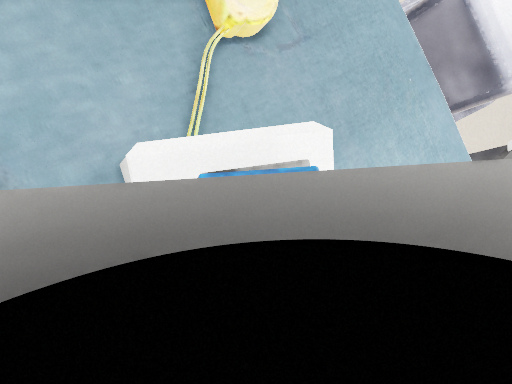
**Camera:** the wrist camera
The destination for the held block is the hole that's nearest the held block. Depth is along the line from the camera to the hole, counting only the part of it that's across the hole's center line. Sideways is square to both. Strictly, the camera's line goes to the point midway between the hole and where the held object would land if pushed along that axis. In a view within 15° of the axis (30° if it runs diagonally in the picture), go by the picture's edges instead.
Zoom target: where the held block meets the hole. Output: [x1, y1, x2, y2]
[180, 100, 380, 300]
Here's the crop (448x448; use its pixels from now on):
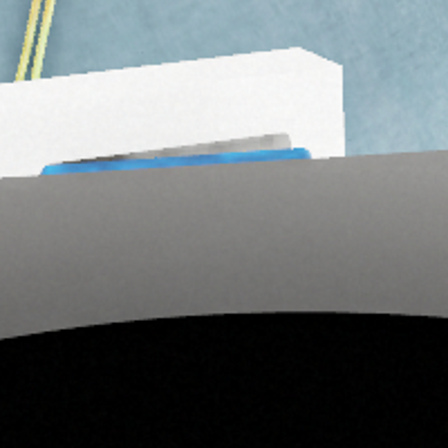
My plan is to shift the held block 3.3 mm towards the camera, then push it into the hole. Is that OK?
No. That move goes the wrong way. Swing the held block's rear end 12 degrees right and 8 degrees towards the camera, pivoting on its leading end. Shift the held block 3.3 mm away from the camera. Then guide it straight in.
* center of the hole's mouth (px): (179, 263)
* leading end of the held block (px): (184, 270)
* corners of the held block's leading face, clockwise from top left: (38, 166), (311, 146), (311, 361), (75, 375)
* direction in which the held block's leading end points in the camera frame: [0.00, -0.49, 0.87]
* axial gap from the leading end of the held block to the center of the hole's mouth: 12.4 mm
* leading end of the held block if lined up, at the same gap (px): (187, 282)
